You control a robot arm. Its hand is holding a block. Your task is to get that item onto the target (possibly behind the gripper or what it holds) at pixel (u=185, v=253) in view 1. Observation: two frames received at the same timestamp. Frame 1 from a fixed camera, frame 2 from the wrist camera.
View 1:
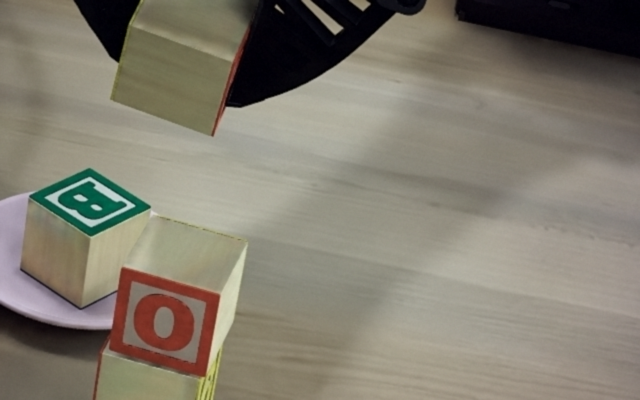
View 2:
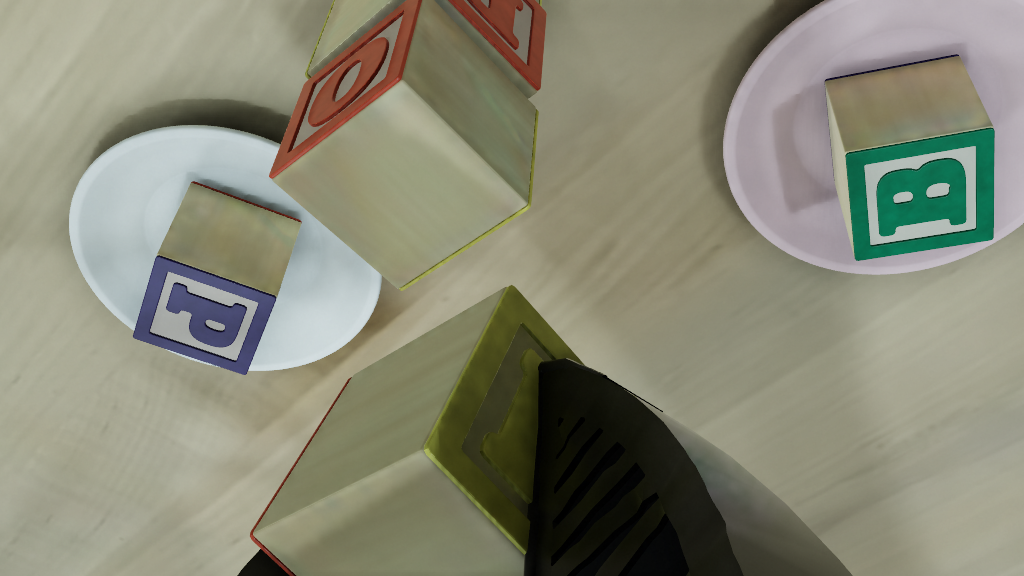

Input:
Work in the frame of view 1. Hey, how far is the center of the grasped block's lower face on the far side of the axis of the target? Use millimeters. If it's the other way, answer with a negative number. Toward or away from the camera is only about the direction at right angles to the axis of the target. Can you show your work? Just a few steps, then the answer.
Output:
View 1: leading end at (176, 86), target at (185, 253)
View 2: leading end at (500, 411), target at (399, 192)
Let g be the gap along the axis, d the offset away from view 1's camera, and s the offset to the right in view 1
s ≈ -10.1 mm
In view 1 it looks 45.4 mm out along the axis: 0.83 g + 0.56 d + 0.01 s = 45.4
In view 2 it looks 18.7 mm across the axis (right is positive): 0.92 d - 0.4 s = 18.7
Solving: g = 44.1 mm, d = 15.9 mm
Answer: +15.9
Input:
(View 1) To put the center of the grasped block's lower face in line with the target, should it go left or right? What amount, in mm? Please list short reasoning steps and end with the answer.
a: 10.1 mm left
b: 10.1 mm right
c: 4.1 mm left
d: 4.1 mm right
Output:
Leading end at (176, 86), target at (185, 253)
Gap along the axis ≈ 44.0 mm
Pushed straight on, it lands at (155, 217)
Its miss has a component of 35.6 px left
Scale that way ≈ 3.52 px/mm
Offset = 35.6 / 3.52 = 10.1 mm
Answer: b
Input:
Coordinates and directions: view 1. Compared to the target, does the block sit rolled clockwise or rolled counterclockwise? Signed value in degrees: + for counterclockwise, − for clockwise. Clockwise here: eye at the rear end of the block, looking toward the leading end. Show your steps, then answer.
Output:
Across its leading end, its midline runs from (125, 67) to (227, 104)
Matched to the target, that would run from (126, 66) to (227, 105)
So it's rolled about 2° counterclockwise
Answer: +2
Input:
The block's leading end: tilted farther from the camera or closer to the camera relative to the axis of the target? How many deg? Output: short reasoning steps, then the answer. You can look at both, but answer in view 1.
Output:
Leading end at (176, 86)
20 mm back along its center line: (190, 34)
If it were straight, that would be at (186, 23)
The difference has a component of 8.1 px closer to the camera
At about 1.77 px/mm, that's 8.1 / 1.77 = 4.6 mm
Its rear end leans asin(4.6 / 20) = 13° that way, so its leading end points farther from the camera
Answer: 13° farther
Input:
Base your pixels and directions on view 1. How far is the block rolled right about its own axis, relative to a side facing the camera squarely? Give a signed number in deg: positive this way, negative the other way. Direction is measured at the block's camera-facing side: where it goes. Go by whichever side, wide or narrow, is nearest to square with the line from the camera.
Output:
-6
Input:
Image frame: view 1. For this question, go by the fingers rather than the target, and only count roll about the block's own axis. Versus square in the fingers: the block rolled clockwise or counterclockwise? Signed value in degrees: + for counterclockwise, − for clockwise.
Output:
+2
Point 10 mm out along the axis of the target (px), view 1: (190, 224)
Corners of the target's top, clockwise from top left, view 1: (152, 212), (249, 240), (220, 295), (120, 267)
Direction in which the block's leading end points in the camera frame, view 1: [-0.24, 0.67, 0.70]
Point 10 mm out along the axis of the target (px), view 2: (390, 231)
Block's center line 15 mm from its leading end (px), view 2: (462, 493)
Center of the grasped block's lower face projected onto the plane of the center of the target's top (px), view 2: (519, 206)
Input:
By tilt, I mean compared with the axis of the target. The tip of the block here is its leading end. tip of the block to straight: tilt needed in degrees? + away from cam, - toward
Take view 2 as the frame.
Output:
-2°
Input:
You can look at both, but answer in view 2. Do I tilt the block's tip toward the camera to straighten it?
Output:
Yes.
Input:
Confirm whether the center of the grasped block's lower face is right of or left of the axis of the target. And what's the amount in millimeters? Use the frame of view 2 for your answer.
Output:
18.9 mm right
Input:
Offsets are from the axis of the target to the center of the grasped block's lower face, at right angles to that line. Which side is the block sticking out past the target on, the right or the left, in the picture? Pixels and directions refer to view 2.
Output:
right
